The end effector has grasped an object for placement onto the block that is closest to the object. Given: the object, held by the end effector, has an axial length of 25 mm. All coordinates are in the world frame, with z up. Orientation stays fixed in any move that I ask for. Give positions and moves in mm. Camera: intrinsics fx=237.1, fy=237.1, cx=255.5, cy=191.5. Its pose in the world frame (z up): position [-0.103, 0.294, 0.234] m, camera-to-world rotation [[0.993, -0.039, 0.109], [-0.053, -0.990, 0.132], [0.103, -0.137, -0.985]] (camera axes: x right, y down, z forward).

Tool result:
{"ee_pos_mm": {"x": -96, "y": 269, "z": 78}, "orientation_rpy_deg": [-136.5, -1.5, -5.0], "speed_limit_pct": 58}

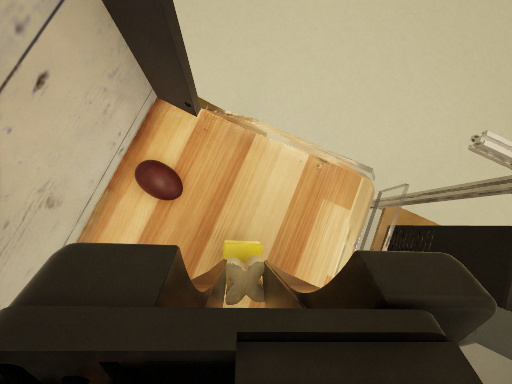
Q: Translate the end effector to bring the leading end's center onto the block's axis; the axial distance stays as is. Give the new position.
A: {"x": -97, "y": 275, "z": 78}
